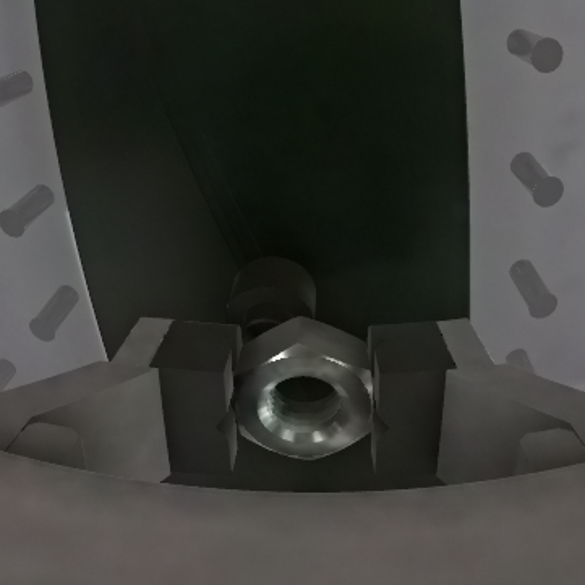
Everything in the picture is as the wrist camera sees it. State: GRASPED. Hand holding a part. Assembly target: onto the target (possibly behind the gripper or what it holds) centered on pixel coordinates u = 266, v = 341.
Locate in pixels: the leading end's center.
(305,372)
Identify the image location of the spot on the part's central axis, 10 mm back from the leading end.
(304,408)
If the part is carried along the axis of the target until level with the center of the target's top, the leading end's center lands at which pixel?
(305,362)
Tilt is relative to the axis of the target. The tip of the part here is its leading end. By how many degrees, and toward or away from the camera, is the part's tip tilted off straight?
8 degrees, away from the camera.
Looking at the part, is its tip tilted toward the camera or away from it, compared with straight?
away
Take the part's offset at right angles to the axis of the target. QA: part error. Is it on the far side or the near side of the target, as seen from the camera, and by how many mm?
Far side, 3.6 mm
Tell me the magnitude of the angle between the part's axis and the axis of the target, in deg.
8
